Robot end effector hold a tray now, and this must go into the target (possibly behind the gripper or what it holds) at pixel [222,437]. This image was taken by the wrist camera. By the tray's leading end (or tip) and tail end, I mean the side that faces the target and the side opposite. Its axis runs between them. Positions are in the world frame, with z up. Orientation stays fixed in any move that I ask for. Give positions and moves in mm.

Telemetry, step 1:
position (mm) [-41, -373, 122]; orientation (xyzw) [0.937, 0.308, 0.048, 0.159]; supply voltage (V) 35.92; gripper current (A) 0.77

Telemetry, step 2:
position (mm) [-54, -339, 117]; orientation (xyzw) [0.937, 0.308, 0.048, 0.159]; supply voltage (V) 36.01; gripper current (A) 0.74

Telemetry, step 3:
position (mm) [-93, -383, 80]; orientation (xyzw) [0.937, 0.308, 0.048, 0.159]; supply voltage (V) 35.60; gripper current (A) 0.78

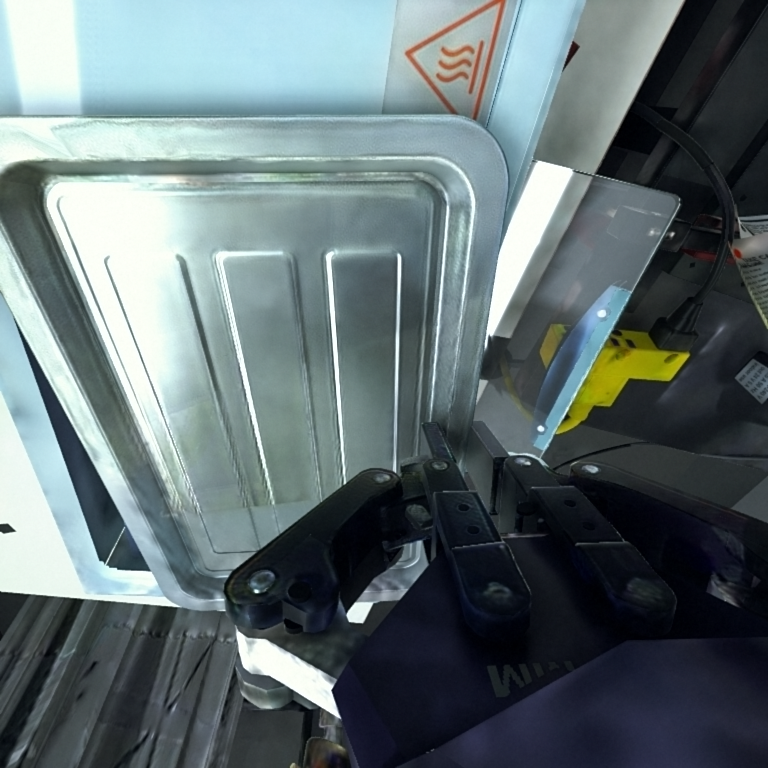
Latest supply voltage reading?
35.60 V
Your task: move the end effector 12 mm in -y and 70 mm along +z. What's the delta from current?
[0, -12, 70]
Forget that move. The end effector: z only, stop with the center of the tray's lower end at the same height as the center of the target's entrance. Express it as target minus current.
[0, 0, -6]
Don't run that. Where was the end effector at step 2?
[-54, -339, 117]
